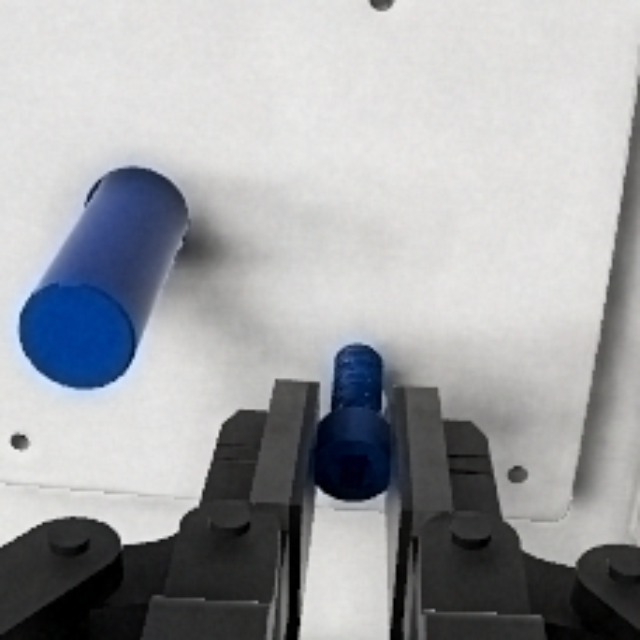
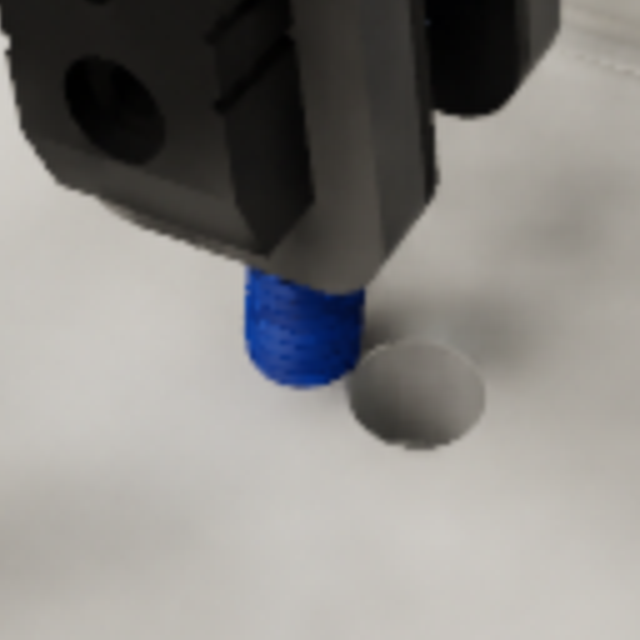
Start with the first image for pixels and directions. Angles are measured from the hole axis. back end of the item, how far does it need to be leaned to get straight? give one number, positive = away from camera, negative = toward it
-6°

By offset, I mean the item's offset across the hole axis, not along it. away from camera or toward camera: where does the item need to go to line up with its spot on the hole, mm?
away from camera, 8.4 mm
